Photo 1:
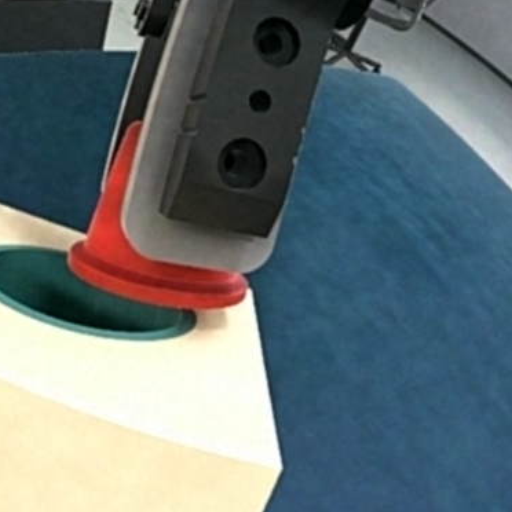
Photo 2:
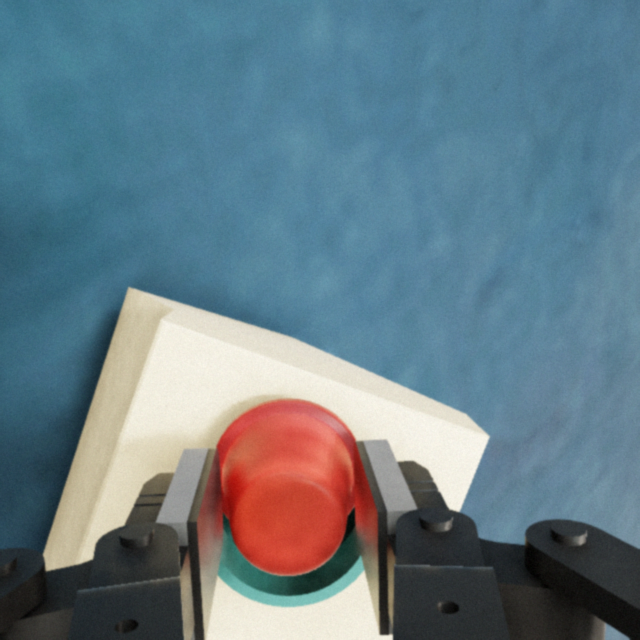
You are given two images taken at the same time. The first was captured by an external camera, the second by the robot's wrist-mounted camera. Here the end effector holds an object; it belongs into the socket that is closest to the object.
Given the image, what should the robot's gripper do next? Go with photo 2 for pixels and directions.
Tilt the object's back end 5.0° toward the viewer, pivoting on its leading end. Shift the object 13.1 mm away from the viewer. Then push it straight in.
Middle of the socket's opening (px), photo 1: [83, 284]
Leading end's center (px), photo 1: [157, 275]
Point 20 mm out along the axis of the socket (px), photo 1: [113, 176]
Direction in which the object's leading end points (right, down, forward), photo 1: [-0.25, 0.96, 0.14]
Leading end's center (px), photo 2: [287, 470]
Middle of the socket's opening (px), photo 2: [290, 518]
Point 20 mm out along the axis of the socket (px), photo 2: [291, 555]
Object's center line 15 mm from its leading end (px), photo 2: [288, 499]
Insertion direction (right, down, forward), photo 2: [-0.05, -0.11, 0.99]
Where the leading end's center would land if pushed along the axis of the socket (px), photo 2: [287, 463]
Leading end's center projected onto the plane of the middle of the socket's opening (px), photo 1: [150, 299]
